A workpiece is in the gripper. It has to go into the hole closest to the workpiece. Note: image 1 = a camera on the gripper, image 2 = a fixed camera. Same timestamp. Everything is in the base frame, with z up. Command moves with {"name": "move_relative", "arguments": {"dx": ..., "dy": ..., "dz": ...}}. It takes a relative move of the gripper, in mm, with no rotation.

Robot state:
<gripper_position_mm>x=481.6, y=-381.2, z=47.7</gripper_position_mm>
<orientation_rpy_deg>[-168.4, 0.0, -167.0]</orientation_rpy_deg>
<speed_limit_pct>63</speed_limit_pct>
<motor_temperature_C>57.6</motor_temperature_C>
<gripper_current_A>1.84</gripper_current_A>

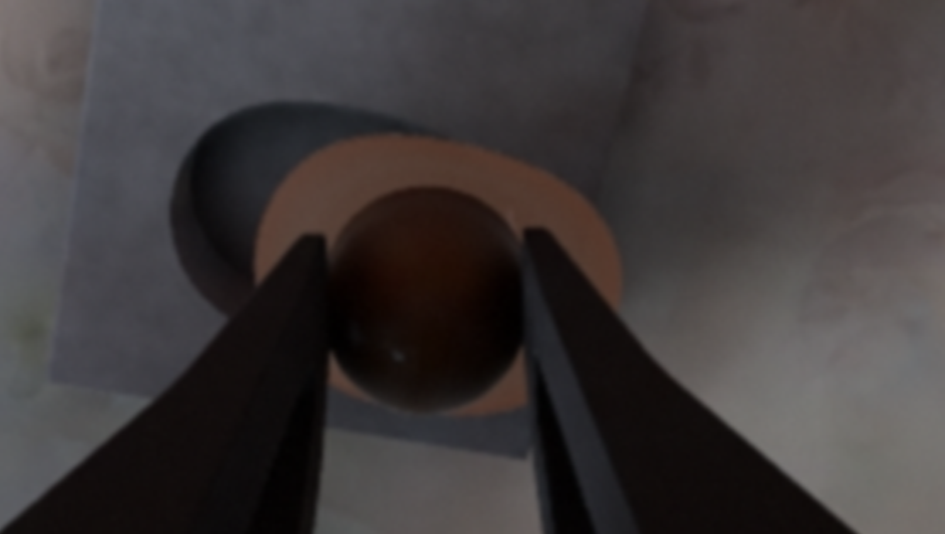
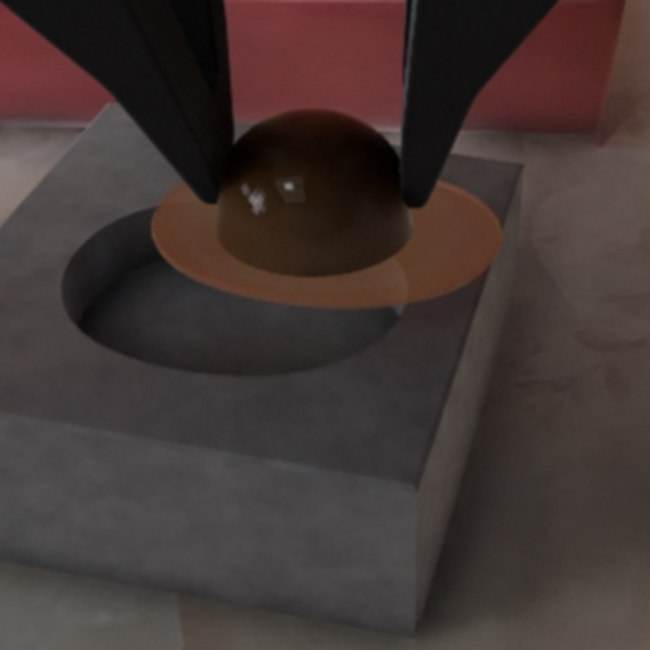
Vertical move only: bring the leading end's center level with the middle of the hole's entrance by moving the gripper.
{"name": "move_relative", "arguments": {"dx": 0.0, "dy": 0.0, "dz": -10.4}}
